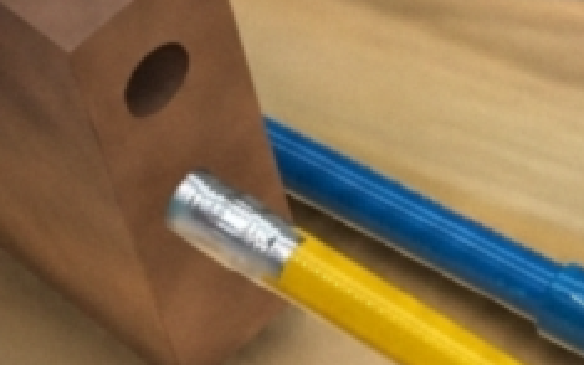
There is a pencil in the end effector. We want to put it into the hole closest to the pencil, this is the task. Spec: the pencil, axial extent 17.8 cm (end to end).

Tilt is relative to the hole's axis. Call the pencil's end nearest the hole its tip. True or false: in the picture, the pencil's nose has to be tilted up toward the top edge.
True

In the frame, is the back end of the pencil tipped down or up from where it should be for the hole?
up

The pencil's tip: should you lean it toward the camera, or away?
away

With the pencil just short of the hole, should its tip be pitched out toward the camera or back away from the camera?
Back away from the camera

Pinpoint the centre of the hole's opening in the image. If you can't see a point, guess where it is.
(156, 80)

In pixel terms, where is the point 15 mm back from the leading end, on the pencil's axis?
(297, 266)

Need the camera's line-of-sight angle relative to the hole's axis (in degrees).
56

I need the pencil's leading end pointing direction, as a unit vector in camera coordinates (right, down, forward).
[-0.83, -0.50, 0.25]

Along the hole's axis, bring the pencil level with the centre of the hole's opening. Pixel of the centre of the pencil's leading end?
(115, 144)
